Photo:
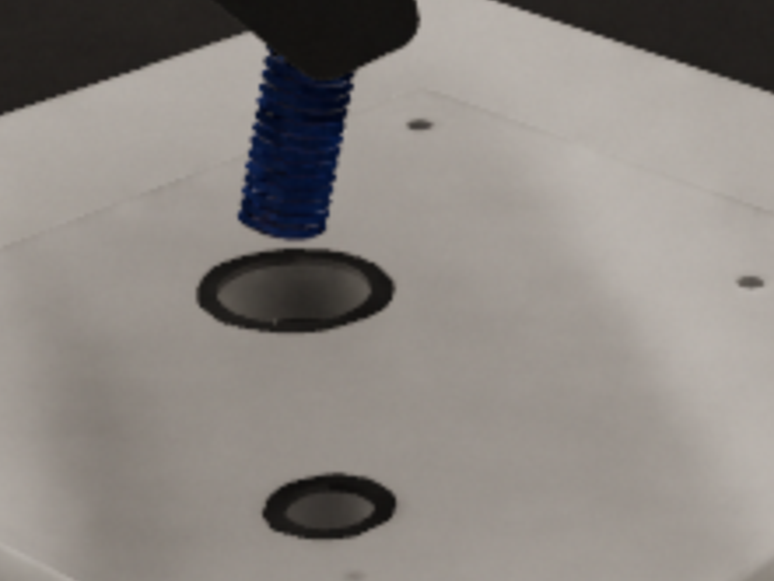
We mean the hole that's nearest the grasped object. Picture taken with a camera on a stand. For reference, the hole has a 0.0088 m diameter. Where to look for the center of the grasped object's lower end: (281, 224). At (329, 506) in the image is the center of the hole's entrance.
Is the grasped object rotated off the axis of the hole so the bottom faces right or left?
left
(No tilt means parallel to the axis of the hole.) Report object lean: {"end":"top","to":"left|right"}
{"end":"top","to":"right"}
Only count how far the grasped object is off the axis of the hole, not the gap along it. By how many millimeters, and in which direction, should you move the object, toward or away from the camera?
5.6 mm toward the camera
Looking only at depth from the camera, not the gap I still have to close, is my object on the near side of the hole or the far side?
It's on the far side.
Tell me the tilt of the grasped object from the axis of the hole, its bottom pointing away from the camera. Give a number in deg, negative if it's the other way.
-3
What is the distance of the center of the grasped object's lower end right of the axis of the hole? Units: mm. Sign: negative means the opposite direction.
-2.5
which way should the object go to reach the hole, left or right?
right
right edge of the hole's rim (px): (375, 503)
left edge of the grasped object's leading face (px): (236, 216)
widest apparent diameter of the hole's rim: 91 px
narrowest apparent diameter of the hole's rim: 45 px
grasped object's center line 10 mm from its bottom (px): (300, 127)
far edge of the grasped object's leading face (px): (280, 208)
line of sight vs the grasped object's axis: 69°
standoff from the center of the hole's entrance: 28.2 mm
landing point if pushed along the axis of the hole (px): (302, 479)
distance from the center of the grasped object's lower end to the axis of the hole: 6.1 mm
